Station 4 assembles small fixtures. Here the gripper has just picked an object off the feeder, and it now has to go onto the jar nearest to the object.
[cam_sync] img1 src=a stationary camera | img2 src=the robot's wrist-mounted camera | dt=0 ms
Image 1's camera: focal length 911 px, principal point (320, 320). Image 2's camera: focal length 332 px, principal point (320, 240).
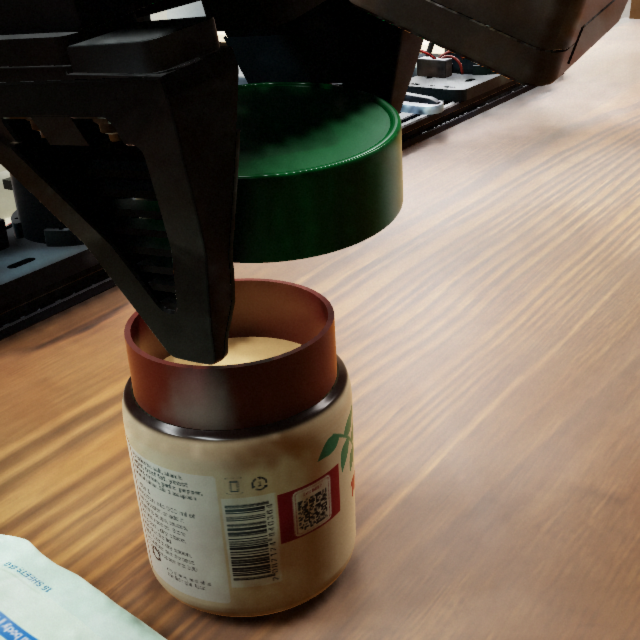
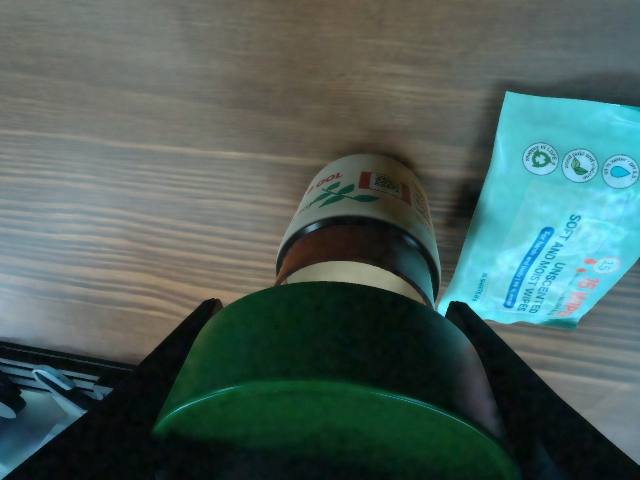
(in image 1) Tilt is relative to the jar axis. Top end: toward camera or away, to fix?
away

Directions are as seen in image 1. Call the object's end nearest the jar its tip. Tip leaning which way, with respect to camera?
Away from the camera.

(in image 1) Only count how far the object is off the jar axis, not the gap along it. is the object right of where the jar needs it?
yes

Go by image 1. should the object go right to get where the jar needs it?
no

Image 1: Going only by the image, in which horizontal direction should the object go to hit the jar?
Leftward

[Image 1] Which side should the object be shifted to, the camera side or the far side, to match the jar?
The far side, 11 mm.

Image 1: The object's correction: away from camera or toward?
Away from the camera.

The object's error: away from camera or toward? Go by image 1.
Toward the camera.
